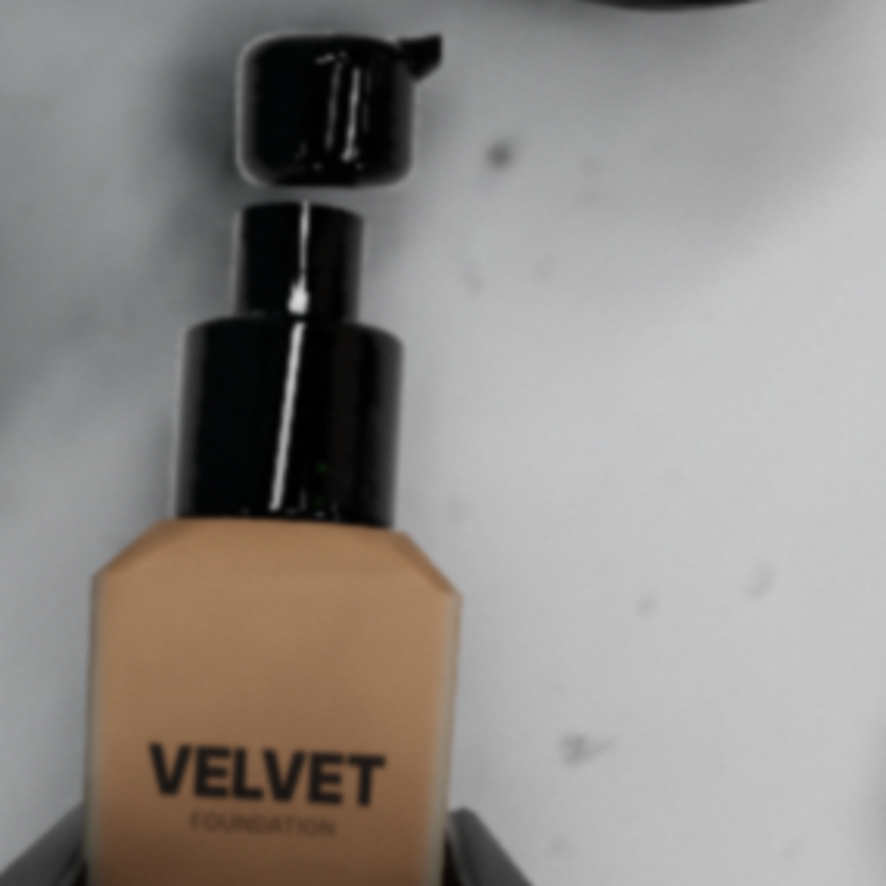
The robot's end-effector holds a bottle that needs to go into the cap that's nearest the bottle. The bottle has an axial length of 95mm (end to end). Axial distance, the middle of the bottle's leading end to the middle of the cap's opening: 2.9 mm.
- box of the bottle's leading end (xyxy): [234, 201, 367, 236]
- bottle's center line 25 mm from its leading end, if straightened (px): [292, 502]
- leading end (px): [301, 219]
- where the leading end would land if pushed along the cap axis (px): [301, 185]
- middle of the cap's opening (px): [324, 186]
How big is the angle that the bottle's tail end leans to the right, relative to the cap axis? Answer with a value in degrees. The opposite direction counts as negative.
-1
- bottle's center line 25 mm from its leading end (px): [285, 506]
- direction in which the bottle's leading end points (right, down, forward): [0.05, -0.99, -0.10]
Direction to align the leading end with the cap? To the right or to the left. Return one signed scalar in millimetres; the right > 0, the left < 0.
1.9
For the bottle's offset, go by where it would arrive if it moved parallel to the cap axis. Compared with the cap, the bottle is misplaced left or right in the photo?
Left
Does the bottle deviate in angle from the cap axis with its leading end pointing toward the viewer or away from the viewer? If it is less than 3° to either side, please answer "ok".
away
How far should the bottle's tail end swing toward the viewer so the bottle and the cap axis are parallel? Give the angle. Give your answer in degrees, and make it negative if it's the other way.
-16
